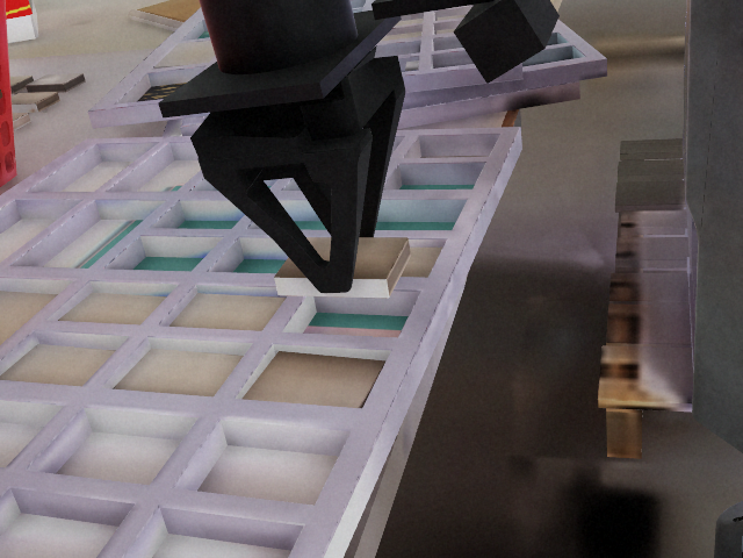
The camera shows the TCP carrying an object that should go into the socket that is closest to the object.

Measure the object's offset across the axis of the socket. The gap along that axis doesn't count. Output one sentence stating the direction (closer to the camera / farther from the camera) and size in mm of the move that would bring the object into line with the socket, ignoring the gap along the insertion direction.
Move it 2.1 mm farther from the camera.
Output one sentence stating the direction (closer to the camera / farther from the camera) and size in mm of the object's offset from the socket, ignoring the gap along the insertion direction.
The object is 2.1 mm closer to the camera.
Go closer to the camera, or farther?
Farther.
